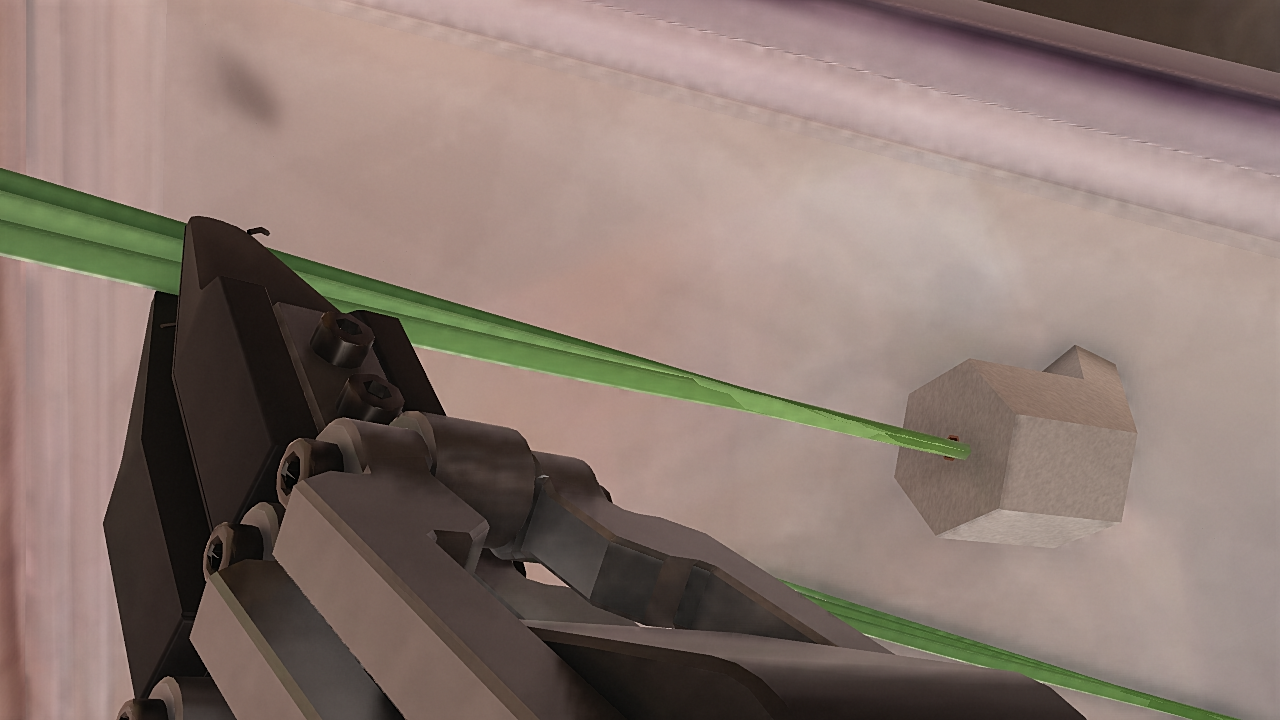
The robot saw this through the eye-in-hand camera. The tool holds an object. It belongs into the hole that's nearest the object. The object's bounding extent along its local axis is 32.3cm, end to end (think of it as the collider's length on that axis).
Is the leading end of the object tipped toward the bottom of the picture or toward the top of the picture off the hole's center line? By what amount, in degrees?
4° down

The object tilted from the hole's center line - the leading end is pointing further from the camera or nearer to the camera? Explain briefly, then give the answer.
If it were straight, the object would be seen about 47° from end-on
It's seen about 37° from end-on
Its rear end leans 47 - 37 = 10° nearer to the camera, so its leading end points further from the camera
Answer: further

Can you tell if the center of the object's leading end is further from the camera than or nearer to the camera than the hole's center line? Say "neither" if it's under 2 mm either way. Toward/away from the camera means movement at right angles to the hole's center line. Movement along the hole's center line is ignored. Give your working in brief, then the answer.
Leading end at (966, 452), hole at (951, 447)
Gap along the axis ≈ 1.8 mm
Pushed straight in, it lands at (972, 453)
Its miss has a component of 21.9 px nearer to the camera
Scale that way ≈ 3.32 px/mm
Offset = 21.9 / 3.32 = 6.6 mm
Answer: nearer

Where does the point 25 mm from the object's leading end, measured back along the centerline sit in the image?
(889, 432)

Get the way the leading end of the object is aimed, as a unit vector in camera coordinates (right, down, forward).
[0.77, 0.20, 0.61]

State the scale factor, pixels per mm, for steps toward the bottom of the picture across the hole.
4.7

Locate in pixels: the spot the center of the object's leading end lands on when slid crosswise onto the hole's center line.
(945, 447)

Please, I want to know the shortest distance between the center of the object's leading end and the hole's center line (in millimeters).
6.6
